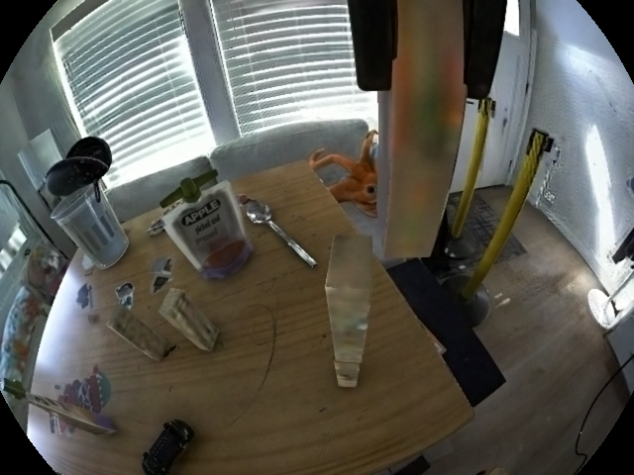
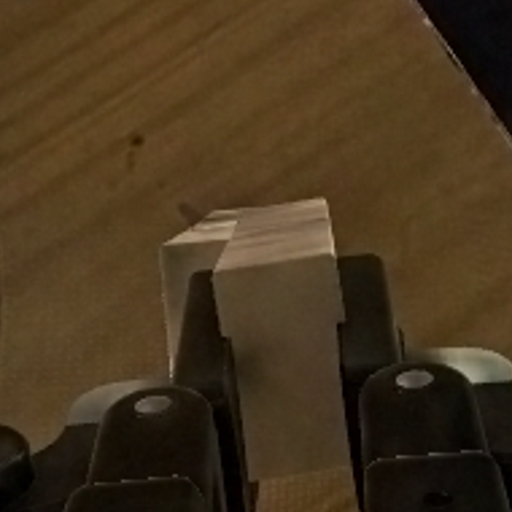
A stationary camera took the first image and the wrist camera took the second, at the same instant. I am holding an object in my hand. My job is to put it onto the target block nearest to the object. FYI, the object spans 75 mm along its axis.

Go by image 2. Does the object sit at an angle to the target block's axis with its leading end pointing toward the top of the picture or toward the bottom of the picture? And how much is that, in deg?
2.2° up
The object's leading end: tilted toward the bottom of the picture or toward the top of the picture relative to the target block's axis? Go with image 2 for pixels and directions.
up
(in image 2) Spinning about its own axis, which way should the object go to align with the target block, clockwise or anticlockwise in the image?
It should go clockwise.
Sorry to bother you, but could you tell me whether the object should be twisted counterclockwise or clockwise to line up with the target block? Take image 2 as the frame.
Clockwise
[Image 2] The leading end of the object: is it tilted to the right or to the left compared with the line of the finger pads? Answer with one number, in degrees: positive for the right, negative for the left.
-1.2
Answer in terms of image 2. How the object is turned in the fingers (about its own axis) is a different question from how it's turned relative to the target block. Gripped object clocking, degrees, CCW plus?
+3.1°
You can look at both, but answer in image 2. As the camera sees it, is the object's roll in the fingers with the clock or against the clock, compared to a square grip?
against the clock
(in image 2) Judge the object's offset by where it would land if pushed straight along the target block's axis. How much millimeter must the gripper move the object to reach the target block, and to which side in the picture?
16 mm to the left
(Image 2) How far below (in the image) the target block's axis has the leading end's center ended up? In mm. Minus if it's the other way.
-7
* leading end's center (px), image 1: (401, 229)
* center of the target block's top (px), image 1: (350, 258)
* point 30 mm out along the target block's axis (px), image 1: (347, 182)
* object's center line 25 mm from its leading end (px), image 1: (410, 162)
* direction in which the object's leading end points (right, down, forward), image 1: [0.12, 0.70, 0.71]
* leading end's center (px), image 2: (295, 275)
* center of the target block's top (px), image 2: (206, 311)
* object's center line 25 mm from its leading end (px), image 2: (294, 297)
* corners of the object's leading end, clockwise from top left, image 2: (240, 210), (325, 196), (351, 341), (264, 355)
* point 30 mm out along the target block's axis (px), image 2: (191, 335)
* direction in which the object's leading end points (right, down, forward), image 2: [0.08, 0.08, 0.99]
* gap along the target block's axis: 9 mm
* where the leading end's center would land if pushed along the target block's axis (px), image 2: (296, 270)
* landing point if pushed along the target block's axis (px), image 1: (398, 247)
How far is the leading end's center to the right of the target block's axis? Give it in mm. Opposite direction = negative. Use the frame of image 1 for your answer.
16
